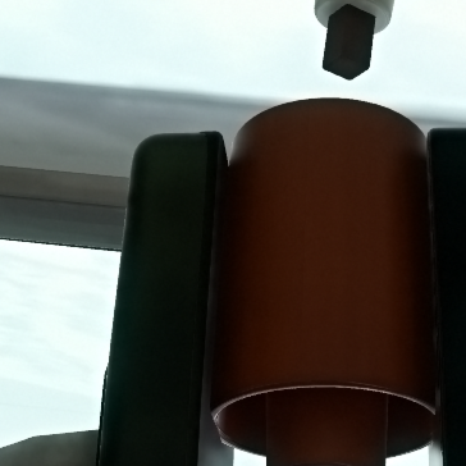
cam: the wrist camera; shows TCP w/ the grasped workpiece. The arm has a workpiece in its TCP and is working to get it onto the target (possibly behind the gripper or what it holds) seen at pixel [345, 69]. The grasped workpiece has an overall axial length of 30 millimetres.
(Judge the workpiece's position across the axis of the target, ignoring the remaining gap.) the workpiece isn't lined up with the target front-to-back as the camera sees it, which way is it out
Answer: forward, toward the camera
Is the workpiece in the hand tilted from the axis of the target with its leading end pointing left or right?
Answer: left
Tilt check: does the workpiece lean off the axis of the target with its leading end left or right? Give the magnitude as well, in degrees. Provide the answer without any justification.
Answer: left, 6°
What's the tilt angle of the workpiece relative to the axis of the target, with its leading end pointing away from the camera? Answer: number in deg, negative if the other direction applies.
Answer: 5
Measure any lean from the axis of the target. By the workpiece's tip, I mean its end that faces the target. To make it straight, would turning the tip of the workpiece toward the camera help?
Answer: Yes
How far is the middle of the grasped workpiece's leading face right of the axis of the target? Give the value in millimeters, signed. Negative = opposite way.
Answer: -0.4
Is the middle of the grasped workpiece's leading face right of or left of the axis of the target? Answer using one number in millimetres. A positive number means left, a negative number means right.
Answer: 0.4
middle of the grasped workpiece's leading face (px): (330, 151)
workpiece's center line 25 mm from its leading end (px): (326, 417)
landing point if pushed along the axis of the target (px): (342, 60)
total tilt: 8°
